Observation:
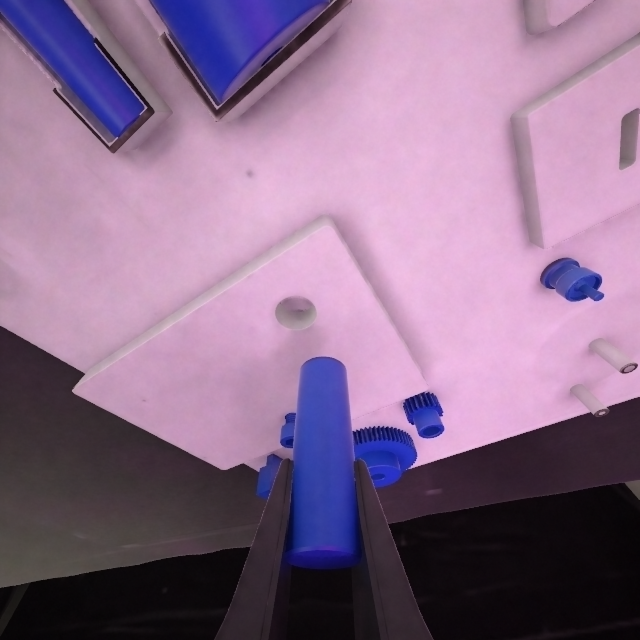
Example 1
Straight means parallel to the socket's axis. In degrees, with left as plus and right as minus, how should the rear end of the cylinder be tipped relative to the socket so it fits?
-3.3°
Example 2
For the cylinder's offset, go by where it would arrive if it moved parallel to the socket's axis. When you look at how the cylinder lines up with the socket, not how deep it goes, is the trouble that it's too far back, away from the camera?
Yes
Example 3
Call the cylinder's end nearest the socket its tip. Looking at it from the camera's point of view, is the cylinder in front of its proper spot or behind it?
behind
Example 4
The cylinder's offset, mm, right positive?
10 mm
